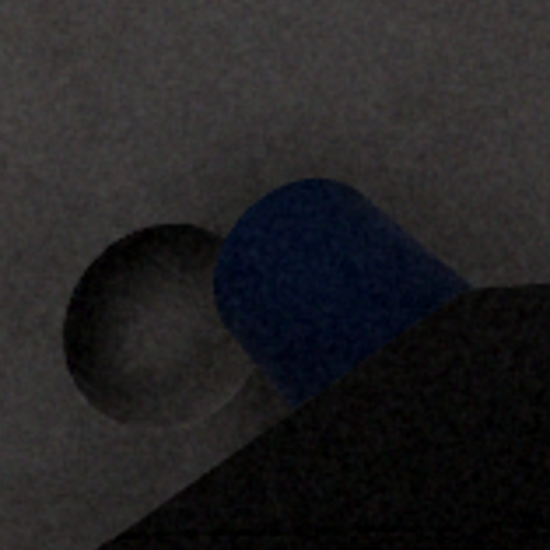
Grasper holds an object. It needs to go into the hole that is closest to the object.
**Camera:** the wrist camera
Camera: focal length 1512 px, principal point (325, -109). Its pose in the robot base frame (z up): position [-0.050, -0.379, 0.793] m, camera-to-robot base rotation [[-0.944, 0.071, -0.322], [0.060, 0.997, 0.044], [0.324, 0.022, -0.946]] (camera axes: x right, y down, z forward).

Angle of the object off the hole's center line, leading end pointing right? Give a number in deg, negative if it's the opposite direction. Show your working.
Leading end at (299, 265)
10 mm back along its center line: (352, 319)
If it were straight, that would be at (339, 298)
The difference has a component of 14.4 px right
At about 12.09 px/mm, that's 14.4 / 12.09 = 1.2 mm
Its rear end leans asin(1.2 / 10) = 7° that way, so its leading end points left
Answer: -7
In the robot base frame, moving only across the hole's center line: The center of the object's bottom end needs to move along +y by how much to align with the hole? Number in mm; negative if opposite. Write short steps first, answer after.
Move right ≈ -10.6 mm, along [-1.00, 0.06, 0.00]
Move toward the bottom of the picture ≈ 5.2 mm, along [0.06, 1.00, 0.00]
y: -10.6 × 0.06 + 5.2 × 1.0 = 4.6 mm
Answer: +4.6
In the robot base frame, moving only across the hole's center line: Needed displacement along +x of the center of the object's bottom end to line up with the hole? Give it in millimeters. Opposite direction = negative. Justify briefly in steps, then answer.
Move right ≈ -10.6 mm, along [-1.00, 0.06, 0.00]
Move toward the bottom of the picture ≈ 5.2 mm, along [0.06, 1.00, 0.00]
x: -10.6 × -1.0 + 5.2 × 0.06 = 10.9 mm
Answer: +10.9
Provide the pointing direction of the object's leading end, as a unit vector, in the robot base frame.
[0.11, -0.19, -0.98]
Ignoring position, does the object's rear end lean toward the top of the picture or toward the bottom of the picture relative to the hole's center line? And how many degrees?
11° down
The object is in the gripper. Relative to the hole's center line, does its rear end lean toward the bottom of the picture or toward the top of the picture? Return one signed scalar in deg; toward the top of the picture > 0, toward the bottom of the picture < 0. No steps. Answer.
-11
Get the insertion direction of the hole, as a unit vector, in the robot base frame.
[0.00, 0.00, -1.00]
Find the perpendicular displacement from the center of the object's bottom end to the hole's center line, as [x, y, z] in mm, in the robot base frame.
[10.9, 4.5, 0.0]
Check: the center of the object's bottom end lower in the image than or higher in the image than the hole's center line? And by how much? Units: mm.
5.2 mm higher
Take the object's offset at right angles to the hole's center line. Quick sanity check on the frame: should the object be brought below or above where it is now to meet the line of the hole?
Below
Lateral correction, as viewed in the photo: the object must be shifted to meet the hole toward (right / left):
Left
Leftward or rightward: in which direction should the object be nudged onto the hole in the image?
Leftward
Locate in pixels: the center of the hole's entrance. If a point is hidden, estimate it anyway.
(167, 327)
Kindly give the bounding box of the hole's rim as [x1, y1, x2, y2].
[65, 225, 264, 429]
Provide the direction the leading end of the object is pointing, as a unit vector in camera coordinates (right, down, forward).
[-0.43, -0.20, 0.88]
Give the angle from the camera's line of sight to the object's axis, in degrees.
36
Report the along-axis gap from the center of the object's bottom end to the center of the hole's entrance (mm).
3.5
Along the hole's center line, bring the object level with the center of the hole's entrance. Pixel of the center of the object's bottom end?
(287, 255)
